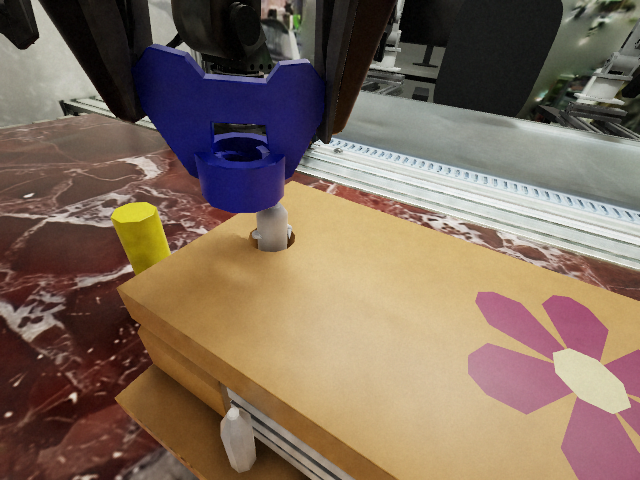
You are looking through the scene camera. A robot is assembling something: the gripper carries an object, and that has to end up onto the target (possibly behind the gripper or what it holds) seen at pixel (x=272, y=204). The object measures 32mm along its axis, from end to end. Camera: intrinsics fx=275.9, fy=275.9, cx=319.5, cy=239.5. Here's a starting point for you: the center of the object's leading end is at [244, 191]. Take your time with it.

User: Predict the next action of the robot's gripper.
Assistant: Tilt the object's top 4° to the far side, pivoting on its leading end. Move the object 7.3 mm right. Then guide it straight on.

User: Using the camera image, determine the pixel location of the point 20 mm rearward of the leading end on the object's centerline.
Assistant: [238, 115]

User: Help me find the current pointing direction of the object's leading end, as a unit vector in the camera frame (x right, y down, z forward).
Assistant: [-0.11, 0.75, 0.65]

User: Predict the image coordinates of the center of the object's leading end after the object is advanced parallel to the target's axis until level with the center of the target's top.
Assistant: [245, 204]

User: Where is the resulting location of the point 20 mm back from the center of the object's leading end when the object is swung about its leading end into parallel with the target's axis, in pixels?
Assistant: [238, 114]

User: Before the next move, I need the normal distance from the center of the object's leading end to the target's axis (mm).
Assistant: 7.3
